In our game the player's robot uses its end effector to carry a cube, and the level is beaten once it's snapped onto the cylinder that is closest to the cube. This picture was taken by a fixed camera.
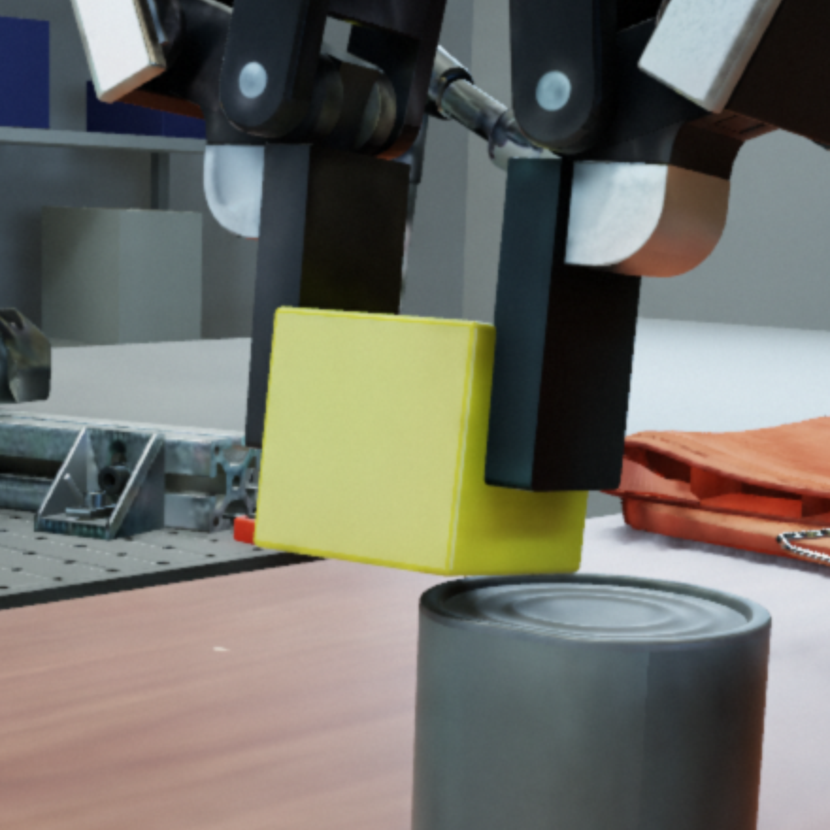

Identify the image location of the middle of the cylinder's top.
x=594, y=610

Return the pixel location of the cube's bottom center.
x=419, y=560

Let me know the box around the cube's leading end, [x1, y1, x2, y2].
[249, 545, 582, 578]

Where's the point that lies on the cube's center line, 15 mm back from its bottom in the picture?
x=431, y=438

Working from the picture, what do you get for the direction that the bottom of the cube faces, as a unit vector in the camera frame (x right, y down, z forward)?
[-0.10, 0.99, 0.07]

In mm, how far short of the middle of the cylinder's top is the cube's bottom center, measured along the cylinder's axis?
5.2 mm

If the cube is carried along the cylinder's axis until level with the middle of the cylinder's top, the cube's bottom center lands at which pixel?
x=418, y=602

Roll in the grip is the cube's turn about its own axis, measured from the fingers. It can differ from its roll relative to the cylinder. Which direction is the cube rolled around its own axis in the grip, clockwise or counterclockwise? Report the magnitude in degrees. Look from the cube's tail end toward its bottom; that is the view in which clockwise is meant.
0°

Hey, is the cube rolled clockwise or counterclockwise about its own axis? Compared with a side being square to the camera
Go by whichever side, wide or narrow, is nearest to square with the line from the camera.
clockwise

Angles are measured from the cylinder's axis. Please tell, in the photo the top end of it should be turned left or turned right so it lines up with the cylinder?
left

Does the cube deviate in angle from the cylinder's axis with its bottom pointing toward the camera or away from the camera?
toward

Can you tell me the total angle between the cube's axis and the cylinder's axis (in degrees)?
7°
